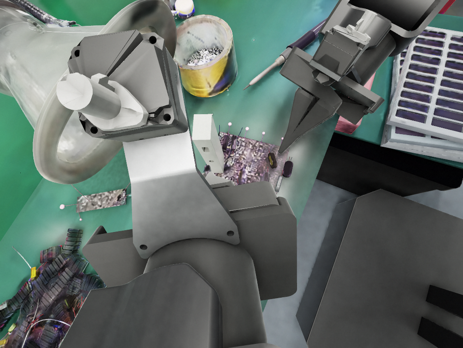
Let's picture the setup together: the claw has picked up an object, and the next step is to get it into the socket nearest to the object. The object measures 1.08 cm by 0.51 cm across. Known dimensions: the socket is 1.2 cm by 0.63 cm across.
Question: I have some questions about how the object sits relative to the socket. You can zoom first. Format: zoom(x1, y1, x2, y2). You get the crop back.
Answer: zoom(150, 120, 250, 220)
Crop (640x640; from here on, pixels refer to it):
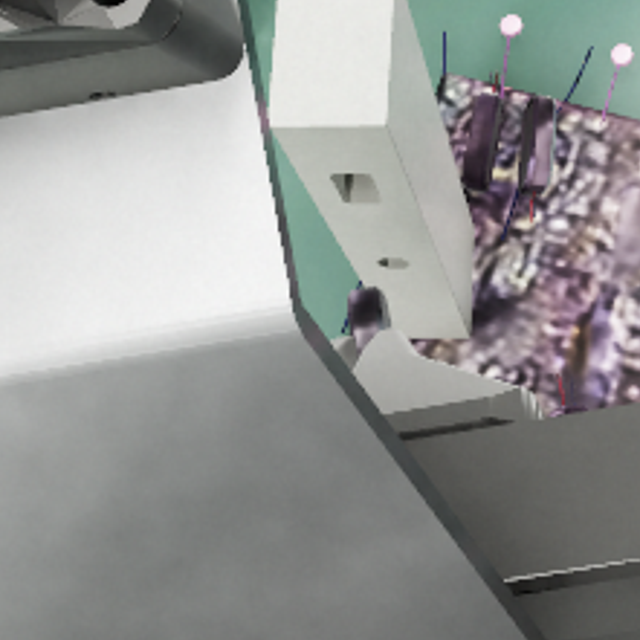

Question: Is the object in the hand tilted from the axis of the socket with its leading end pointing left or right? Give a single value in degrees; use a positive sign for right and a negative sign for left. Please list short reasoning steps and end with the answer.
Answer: Leading end at [366, 290]
10 mm back along its center line: [374, 352]
If it were straight, that would be at [362, 353]
The difference has a component of 11.5 px right
At about 6.66 px/mm, that's 11.5 / 6.66 = 1.7 mm
Its rear end leans asin(1.7 / 10) = 10° that way, so its leading end points left
Answer: -10

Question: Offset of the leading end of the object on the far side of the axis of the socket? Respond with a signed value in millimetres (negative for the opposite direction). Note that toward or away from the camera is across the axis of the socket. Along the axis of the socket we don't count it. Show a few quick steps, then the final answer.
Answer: Leading end at [366, 290], socket at [357, 189]
Gap along the axis ≈ 13.2 mm
Pushed straight in, it lands at [371, 209]
Its miss has a component of 19.0 px to the far side
Scale that way ≈ 2.4 px/mm
Offset = 19.0 / 2.4 = 7.9 mm
Answer: 7.9

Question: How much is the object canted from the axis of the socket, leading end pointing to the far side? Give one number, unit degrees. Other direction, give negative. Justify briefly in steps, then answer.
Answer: If it were straight, the object would be seen about 72° from end-on
It's seen about 71° from end-on
Its rear end leans 72 - 71 = 1° to the near side, so its leading end points to the far side
Answer: 1
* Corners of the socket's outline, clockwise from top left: [328, 173], [370, 173], [384, 203], [344, 204]
